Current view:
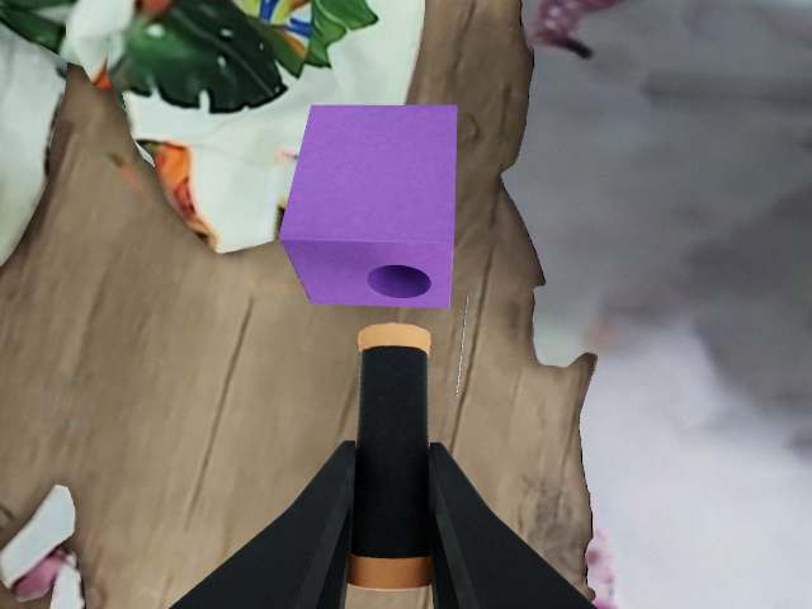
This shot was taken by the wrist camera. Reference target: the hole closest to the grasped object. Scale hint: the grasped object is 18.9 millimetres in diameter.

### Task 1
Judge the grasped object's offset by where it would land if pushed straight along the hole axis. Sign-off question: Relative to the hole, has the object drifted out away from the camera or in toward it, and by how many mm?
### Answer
In toward the camera, 9.8 mm
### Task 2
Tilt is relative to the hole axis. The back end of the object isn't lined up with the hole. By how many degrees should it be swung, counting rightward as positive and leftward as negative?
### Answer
-4°
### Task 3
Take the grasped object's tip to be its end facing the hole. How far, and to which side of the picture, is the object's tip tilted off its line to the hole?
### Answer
4° to the left
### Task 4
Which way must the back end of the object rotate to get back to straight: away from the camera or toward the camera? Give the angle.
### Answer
Toward the camera, 6°
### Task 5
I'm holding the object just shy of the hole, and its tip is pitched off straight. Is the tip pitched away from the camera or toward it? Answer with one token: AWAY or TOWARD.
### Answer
TOWARD
